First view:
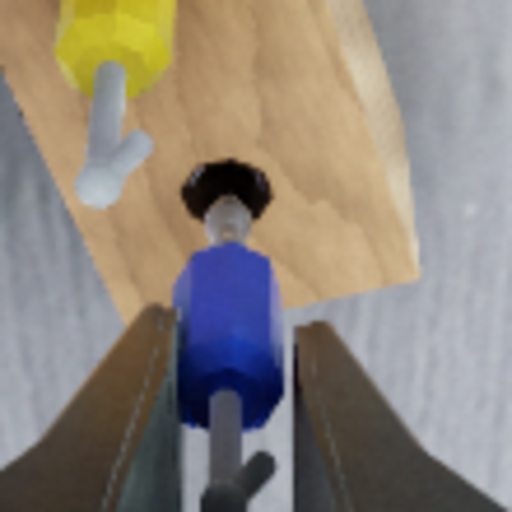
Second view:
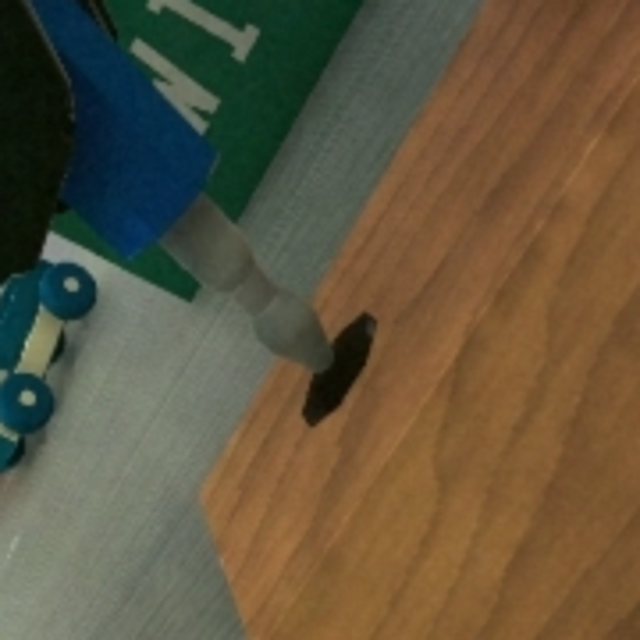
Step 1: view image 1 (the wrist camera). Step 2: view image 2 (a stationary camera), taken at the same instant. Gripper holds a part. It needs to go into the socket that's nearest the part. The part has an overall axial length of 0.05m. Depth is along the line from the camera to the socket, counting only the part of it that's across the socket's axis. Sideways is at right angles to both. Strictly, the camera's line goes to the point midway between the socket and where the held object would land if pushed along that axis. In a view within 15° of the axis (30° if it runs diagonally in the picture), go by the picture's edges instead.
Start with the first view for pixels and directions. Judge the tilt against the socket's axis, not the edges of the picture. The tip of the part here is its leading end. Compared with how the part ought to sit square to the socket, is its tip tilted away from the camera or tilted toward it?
Away from the camera

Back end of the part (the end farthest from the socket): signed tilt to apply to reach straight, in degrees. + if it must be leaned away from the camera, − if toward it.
17°
